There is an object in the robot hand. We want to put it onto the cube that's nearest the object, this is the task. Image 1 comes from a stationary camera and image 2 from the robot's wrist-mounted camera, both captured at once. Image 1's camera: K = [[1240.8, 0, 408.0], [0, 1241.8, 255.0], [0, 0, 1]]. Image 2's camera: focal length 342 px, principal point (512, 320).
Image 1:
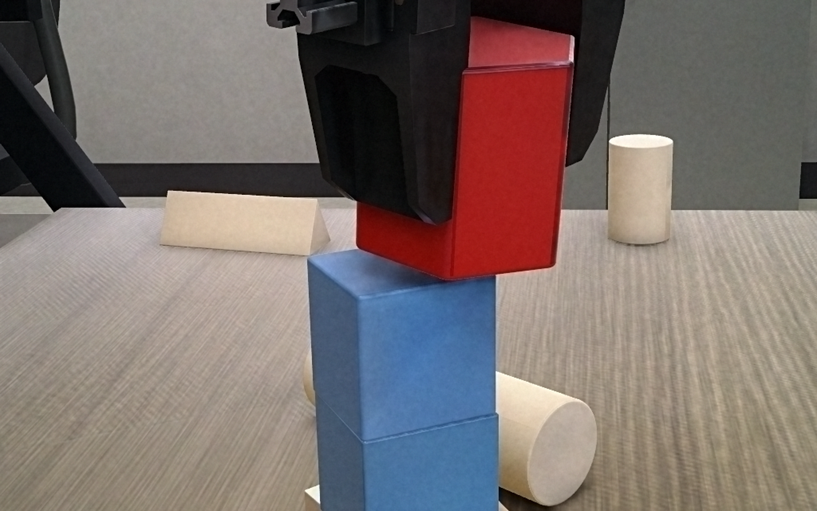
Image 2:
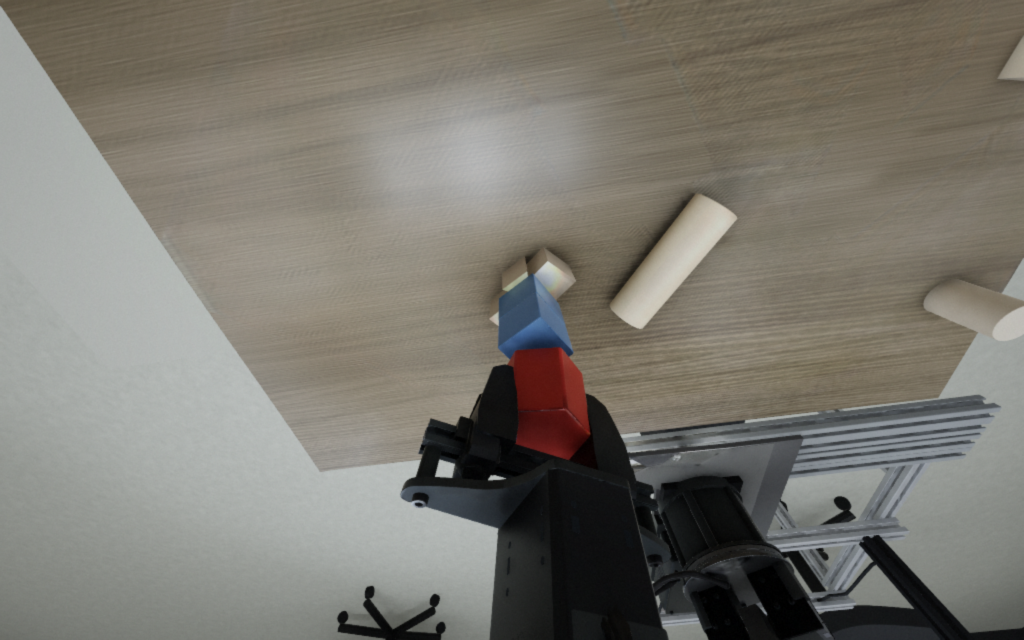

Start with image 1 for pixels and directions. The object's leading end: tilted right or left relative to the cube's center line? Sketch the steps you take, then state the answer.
Leading end at (460, 236)
30 mm back along its center line: (468, 93)
If it were straight, that would be at (457, 90)
The difference has a component of 10.6 px right
At about 5.14 px/mm, that's 10.6 / 5.14 = 2.1 mm
Its rear end leans asin(2.1 / 30) = 4° that way, so its leading end points left
So: Left
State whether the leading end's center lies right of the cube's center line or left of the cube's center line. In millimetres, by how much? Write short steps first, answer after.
Leading end at (460, 236), cube at (398, 263)
Gap along the axis ≈ 5.6 mm
Pushed straight on, it lands at (461, 263)
Its miss has a component of 62.1 px right
Scale that way ≈ 4.88 px/mm
Offset = 62.1 / 4.88 = 12.7 mm
So: Right, 12.7 mm
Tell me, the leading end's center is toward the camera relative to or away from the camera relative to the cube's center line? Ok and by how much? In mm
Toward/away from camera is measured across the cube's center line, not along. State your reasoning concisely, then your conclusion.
Image 1: leading end at (460, 236), cube at (398, 263)
Image 2: leading end at (540, 375), cube at (536, 351)
Let g be the gap along the axis, d the offset away from image 1's camera, and s the offset to the right in image 1
s ≈ 12.7 mm
In image 1 it looks 4.9 mm out along the axis: 0.95 g + 0.3 d - 0.01 s = 4.9
In image 2 it looks 0.4 mm across the axis (right is positive): 0.99 d + 0.11 s = 0.4
Solving: g = 5.6 mm, d = -1.0 mm
So: Toward, 1.0 mm
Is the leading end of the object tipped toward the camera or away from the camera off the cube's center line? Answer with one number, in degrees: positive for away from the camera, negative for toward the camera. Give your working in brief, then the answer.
If it were straight, the object would be seen about 74° from end-on
It's seen about 68° from end-on
Its rear end leans 74 - 68 = 6° toward the camera, so its leading end points away from the camera
So: 6
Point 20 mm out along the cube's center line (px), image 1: (395, 168)
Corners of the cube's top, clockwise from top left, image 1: (304, 255), (435, 235), (499, 271), (356, 296)
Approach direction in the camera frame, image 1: [0.03, 0.95, 0.30]
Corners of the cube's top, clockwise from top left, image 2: (496, 348), (540, 316), (575, 353), (532, 382)
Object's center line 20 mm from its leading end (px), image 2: (541, 404)
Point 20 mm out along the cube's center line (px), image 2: (539, 374)
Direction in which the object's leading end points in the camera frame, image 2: [0.06, -0.57, 0.82]
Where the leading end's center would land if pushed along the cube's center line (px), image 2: (539, 369)
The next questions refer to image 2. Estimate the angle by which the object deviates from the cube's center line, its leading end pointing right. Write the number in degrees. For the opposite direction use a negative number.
6
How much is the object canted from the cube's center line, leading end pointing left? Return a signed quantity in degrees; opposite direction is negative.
-6
